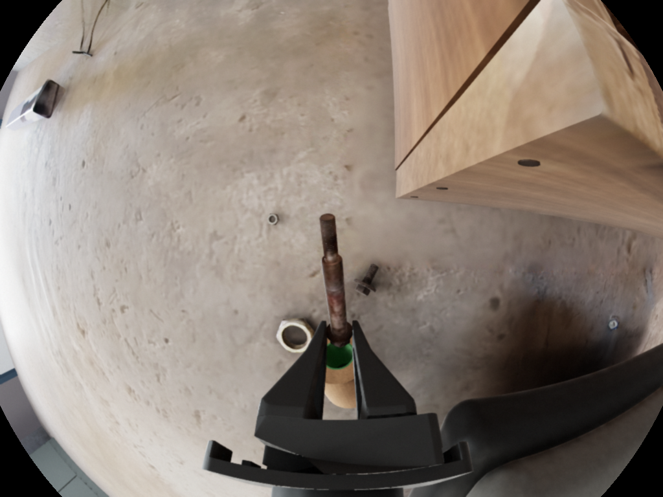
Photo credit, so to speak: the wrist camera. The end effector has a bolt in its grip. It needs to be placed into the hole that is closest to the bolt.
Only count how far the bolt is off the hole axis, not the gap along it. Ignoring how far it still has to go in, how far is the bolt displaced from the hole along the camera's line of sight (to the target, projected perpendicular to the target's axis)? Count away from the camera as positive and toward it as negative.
-1.7 mm
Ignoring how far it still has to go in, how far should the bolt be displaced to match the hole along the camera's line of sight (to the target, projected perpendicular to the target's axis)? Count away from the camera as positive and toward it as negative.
+1.7 mm
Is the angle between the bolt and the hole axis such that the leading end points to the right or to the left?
left
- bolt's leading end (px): [340, 339]
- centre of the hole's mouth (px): [337, 354]
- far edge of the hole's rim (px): [333, 342]
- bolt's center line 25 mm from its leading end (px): [337, 316]
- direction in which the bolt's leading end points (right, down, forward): [0.08, 0.80, 0.59]
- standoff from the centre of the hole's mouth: 20.6 mm
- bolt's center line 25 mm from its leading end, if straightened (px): [332, 317]
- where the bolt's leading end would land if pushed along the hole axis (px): [345, 353]
